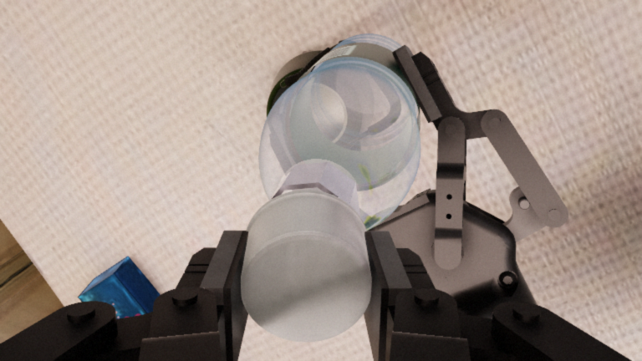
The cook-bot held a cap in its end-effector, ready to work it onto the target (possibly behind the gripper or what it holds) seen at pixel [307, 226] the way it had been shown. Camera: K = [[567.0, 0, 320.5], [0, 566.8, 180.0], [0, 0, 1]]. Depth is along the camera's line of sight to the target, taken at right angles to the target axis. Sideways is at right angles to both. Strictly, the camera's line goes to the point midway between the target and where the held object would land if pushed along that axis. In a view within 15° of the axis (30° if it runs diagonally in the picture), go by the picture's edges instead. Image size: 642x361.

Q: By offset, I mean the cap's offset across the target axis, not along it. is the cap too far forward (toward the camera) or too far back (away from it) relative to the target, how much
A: too far back, 3.1 mm
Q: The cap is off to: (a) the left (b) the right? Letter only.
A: b
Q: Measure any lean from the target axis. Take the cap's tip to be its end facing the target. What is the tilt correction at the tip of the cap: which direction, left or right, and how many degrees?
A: Right, 11°
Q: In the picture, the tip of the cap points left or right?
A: left
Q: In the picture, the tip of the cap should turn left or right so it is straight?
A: right
